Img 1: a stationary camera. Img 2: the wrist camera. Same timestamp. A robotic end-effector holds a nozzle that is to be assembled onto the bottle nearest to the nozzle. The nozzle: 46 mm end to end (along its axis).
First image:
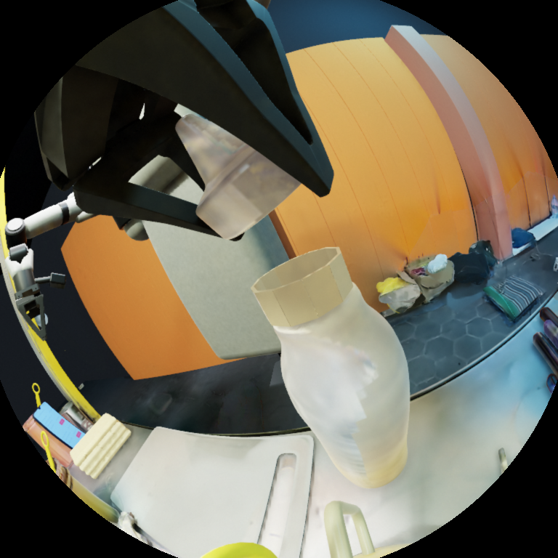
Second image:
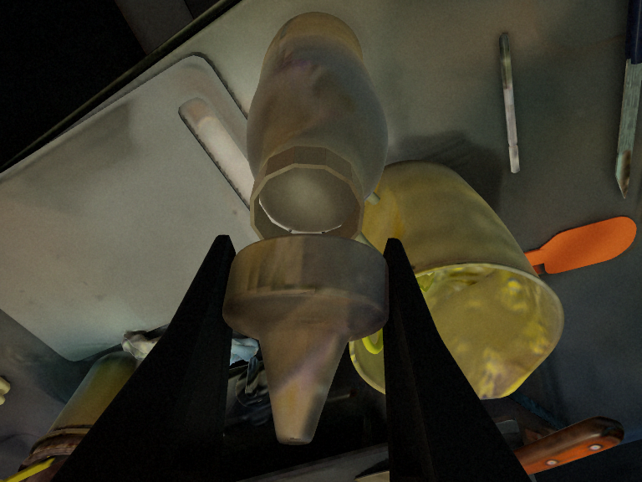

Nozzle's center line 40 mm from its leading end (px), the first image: (195, 125)
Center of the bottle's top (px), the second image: (306, 215)
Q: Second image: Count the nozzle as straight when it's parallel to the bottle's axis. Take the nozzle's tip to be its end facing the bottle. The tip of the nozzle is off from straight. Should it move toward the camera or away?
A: away
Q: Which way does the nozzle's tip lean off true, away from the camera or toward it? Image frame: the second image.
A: Toward
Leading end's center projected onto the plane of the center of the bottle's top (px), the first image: (298, 266)
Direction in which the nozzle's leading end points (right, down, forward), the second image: [0.01, -0.85, 0.52]
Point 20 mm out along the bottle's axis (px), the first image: (273, 220)
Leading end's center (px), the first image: (267, 200)
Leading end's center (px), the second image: (309, 268)
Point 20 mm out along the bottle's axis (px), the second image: (305, 251)
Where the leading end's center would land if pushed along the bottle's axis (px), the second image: (311, 215)
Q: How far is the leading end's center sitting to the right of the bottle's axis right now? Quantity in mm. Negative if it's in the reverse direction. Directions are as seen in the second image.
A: 2
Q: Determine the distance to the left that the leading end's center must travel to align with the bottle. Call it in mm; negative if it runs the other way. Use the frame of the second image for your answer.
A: 2
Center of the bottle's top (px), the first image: (295, 267)
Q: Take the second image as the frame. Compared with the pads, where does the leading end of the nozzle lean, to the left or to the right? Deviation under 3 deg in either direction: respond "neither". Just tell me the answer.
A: neither
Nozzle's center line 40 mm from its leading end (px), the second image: (306, 416)
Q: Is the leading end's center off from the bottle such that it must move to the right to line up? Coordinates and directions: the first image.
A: No
